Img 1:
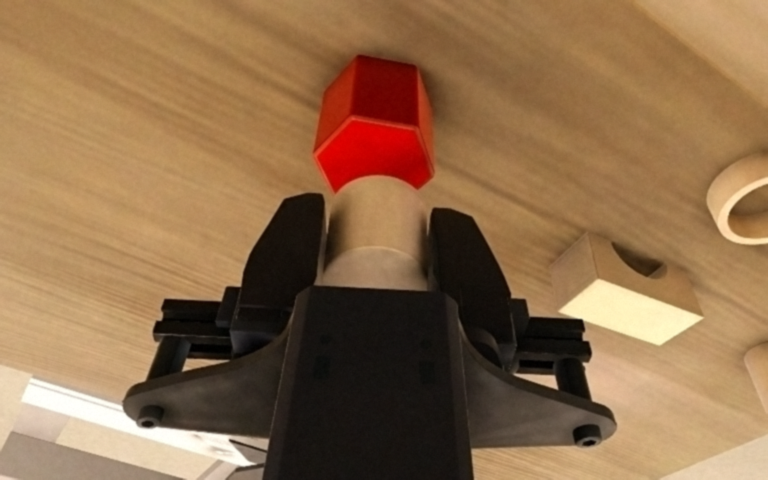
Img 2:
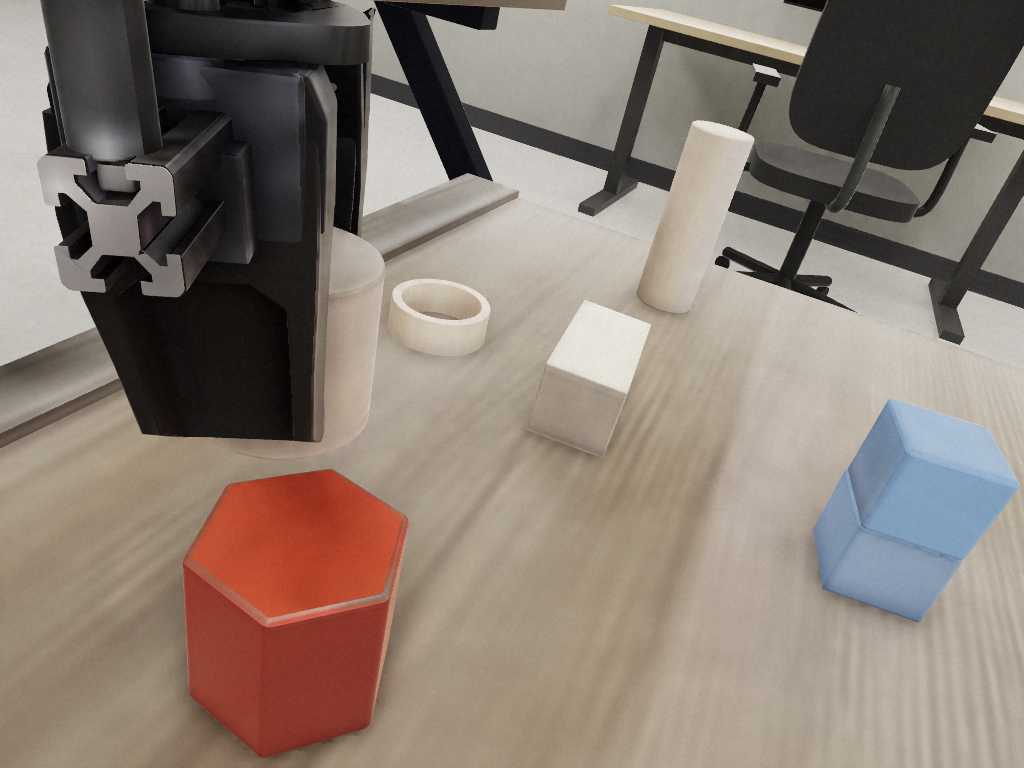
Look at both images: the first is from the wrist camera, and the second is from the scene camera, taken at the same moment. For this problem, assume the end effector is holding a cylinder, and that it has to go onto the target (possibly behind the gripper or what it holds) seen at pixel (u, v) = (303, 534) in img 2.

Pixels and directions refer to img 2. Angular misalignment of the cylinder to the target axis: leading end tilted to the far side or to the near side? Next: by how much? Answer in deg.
near side, 0.5°

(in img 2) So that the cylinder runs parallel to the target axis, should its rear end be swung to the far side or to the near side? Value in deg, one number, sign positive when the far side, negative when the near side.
-0.5

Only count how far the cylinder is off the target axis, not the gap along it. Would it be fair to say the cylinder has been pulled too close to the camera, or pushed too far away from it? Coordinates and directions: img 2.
pushed

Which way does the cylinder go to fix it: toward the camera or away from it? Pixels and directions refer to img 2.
Toward the camera, 3 mm.

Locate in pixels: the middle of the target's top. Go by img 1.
(374, 166)

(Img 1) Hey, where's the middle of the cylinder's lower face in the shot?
(378, 210)

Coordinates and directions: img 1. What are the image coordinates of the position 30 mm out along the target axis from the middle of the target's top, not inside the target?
(370, 229)

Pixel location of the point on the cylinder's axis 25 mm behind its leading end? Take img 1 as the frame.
(375, 273)

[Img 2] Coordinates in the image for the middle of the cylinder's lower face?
(284, 409)

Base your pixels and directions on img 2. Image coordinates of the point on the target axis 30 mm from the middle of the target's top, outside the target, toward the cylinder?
(313, 406)

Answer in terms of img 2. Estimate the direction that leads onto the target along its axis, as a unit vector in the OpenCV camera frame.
[-0.21, 0.83, 0.52]

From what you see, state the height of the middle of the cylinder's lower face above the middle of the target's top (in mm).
27 mm

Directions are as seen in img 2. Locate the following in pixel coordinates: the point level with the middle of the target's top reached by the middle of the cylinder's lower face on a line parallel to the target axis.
(278, 523)

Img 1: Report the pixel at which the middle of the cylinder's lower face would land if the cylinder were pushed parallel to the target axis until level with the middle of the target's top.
(382, 155)

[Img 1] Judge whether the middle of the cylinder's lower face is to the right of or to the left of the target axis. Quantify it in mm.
right, 2 mm

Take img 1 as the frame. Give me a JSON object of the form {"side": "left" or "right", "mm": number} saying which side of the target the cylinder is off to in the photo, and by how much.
{"side": "right", "mm": 2}

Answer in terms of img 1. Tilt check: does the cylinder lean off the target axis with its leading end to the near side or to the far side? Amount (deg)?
far side, 0.7°
